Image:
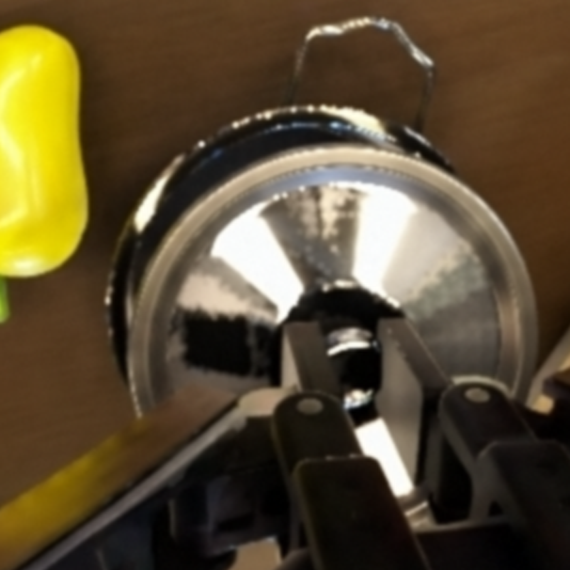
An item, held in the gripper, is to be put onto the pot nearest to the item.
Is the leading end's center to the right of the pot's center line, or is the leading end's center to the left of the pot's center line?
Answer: Right

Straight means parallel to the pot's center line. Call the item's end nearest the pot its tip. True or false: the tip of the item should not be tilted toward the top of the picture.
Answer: False

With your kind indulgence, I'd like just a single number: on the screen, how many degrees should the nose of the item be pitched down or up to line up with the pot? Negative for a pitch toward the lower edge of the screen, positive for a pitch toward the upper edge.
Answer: +11°

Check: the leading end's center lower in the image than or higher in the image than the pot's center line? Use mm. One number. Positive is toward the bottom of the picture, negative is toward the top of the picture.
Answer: +6.4

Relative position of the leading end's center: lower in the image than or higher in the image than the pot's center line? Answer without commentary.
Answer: Lower

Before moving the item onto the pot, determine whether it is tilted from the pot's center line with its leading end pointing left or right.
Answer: Right

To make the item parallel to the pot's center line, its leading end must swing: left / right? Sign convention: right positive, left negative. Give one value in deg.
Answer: -7
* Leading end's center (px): x=339, y=355
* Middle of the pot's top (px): x=310, y=307
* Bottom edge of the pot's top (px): x=301, y=476
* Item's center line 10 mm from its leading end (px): x=347, y=366
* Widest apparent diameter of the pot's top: 397 px
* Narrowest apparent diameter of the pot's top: 355 px
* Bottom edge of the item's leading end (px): x=333, y=518
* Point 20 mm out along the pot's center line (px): x=333, y=340
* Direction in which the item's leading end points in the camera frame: [-0.02, -0.07, 1.00]
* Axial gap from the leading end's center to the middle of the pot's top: 14.9 mm
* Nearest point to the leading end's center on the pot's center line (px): x=327, y=331
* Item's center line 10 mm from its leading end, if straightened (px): x=352, y=374
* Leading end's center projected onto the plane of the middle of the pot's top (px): x=322, y=330
